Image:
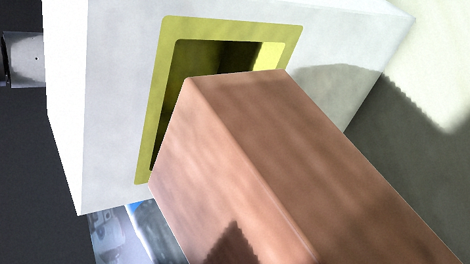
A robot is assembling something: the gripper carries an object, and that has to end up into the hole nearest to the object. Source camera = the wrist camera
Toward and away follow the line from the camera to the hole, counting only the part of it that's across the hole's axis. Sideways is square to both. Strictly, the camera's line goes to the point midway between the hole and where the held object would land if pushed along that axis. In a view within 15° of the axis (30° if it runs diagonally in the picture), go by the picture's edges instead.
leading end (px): [211, 127]
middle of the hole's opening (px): [214, 109]
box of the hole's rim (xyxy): [148, 38, 286, 171]
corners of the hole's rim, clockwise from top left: [176, 38], [286, 42], [239, 154], [148, 171]
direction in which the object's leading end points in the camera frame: [-0.53, -0.73, 0.43]
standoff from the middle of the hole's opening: 8.7 mm
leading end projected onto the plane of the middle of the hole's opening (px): [197, 108]
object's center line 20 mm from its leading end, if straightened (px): [249, 181]
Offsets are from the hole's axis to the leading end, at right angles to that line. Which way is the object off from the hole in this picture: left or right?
left
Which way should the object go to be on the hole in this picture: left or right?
right
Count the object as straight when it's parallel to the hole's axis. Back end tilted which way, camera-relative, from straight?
Away from the camera.
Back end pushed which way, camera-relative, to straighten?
Toward the camera.
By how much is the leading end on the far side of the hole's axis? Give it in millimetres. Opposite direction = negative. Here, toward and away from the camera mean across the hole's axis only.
-4.9
